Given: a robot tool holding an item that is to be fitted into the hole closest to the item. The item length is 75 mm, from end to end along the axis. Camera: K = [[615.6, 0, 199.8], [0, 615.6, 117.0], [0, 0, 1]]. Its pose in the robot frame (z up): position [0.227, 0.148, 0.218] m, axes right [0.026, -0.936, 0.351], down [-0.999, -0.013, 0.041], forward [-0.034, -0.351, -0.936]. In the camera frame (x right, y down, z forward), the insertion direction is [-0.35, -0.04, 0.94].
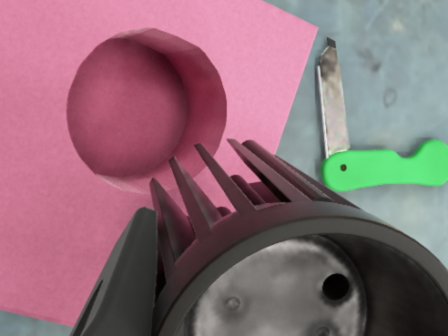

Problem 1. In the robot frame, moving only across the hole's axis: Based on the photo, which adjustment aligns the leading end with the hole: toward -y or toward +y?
+y
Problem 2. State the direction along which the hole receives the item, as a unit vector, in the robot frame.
[0.00, 0.00, -1.00]
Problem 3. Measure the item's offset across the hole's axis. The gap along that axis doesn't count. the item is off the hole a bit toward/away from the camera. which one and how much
away, 21.7 mm
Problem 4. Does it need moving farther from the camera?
No.
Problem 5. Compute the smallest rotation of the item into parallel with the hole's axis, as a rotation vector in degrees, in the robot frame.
[12, 7, 0]
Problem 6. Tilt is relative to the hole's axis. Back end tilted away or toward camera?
toward
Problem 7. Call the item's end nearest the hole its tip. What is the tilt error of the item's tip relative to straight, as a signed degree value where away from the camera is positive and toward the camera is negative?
+9°
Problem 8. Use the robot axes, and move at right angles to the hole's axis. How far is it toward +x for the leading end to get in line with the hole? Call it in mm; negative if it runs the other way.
27.2
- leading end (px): (220, 218)
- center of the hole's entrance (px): (150, 111)
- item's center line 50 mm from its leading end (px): (270, 304)
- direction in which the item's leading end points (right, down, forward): [-0.15, -0.15, 0.98]
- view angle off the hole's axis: 16 deg
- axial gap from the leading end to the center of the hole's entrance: 20.4 mm
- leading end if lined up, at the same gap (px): (172, 113)
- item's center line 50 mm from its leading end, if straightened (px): (323, 270)
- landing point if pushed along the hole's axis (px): (194, 204)
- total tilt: 13 deg
